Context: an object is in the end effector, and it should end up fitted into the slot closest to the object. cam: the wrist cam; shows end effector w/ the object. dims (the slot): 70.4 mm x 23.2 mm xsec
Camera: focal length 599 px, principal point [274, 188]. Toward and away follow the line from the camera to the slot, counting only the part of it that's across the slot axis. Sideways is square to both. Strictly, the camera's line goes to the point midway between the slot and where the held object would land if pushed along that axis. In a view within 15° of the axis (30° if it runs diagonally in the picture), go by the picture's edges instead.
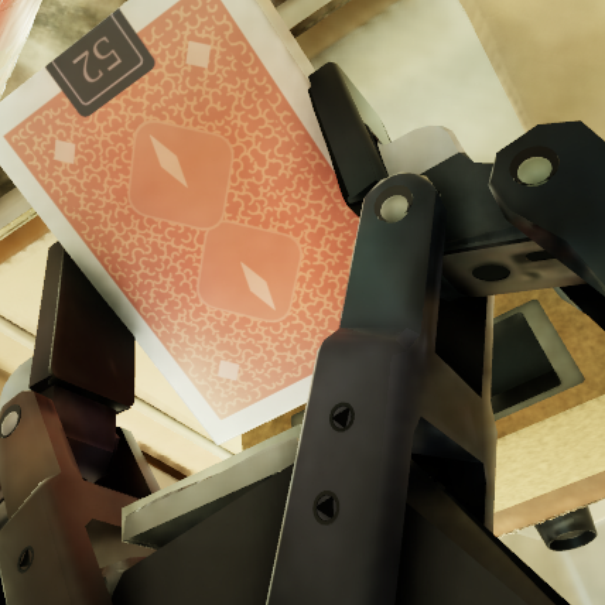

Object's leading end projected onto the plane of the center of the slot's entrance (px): [401, 424]
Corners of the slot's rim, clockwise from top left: [304, 414], [521, 310], [563, 385], [317, 491]
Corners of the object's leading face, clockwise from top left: [233, 399], [455, 286], [467, 326], [217, 448]
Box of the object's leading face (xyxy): [217, 286, 467, 448]
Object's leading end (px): [335, 367]

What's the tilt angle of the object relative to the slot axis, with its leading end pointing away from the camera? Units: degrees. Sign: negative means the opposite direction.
-23
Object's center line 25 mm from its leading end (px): [276, 284]

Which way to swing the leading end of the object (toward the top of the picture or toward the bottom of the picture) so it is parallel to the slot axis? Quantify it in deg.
12° up

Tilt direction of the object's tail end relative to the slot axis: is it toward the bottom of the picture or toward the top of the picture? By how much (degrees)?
12° up

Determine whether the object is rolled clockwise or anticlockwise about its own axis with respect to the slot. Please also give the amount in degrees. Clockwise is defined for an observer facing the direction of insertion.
0°
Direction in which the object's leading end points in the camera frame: [0.56, 0.81, 0.16]
